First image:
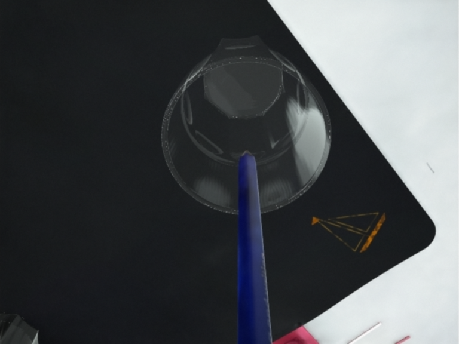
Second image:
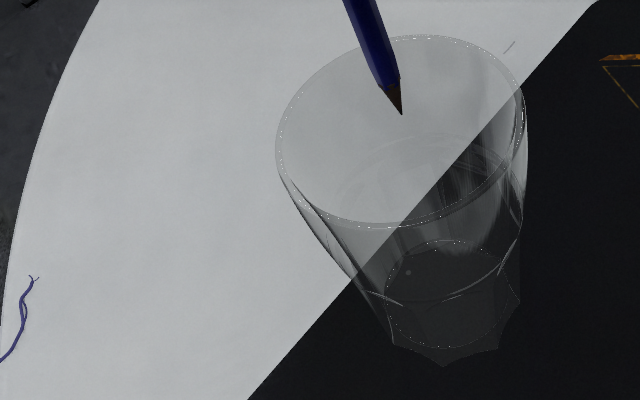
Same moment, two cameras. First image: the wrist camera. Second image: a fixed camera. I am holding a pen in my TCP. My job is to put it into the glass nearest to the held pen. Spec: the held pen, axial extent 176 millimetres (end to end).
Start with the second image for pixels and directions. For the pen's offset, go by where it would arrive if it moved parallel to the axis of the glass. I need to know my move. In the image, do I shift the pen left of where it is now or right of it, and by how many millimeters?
Left of it, 2.9 mm
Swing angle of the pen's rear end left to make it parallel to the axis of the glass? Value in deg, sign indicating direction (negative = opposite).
-3
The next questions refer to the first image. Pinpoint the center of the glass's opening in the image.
(246, 141)
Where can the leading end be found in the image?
(246, 149)
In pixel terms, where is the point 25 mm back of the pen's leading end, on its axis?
(247, 169)
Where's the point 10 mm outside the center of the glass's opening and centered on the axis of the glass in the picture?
(246, 150)
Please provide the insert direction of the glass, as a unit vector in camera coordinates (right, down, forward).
[0.01, -0.42, 0.91]
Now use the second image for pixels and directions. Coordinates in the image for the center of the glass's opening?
(394, 122)
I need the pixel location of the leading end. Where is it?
(401, 114)
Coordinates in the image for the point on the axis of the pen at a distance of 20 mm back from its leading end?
(384, 69)
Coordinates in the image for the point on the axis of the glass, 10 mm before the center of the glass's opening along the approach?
(387, 100)
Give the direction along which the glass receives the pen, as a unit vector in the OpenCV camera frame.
[0.28, 0.57, 0.77]
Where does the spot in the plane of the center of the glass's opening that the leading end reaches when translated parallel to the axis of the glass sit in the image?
(402, 118)
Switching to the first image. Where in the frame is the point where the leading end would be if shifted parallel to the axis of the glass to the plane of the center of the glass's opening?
(246, 147)
